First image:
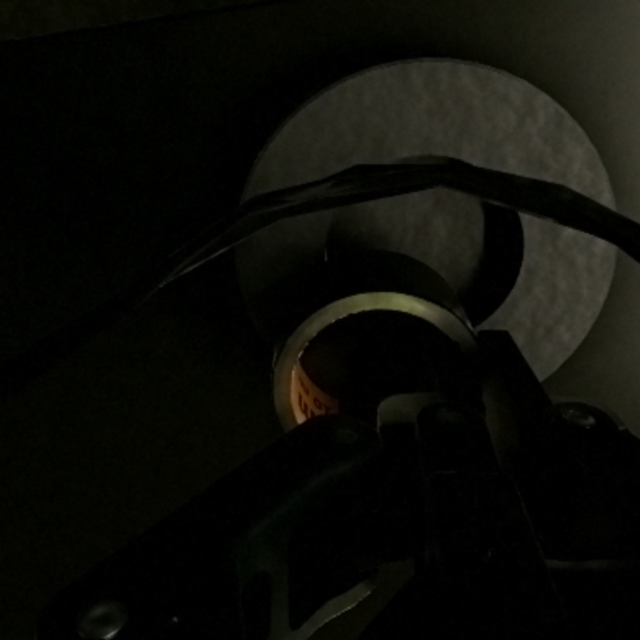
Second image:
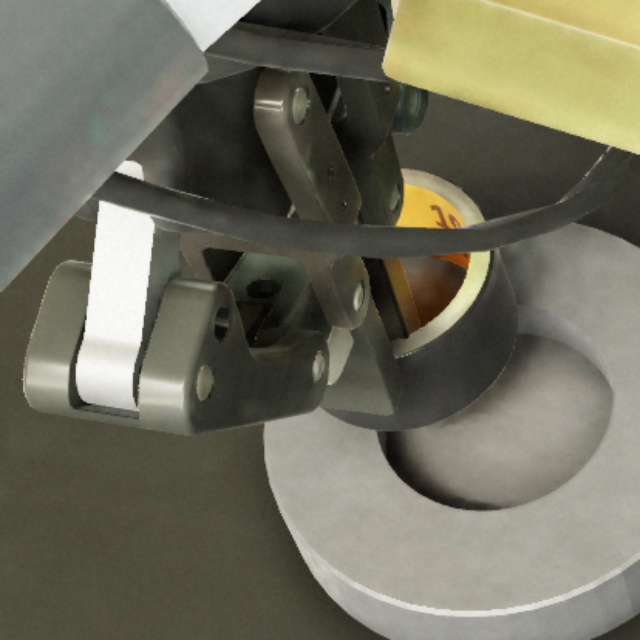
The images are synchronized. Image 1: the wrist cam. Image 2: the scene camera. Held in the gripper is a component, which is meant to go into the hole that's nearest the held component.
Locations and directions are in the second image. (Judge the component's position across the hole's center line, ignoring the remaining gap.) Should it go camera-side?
Yes.
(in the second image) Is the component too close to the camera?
No.
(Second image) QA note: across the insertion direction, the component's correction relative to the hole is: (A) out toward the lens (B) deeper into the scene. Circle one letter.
A
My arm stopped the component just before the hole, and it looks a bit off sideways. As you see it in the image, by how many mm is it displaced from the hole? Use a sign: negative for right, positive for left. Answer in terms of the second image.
+12 mm
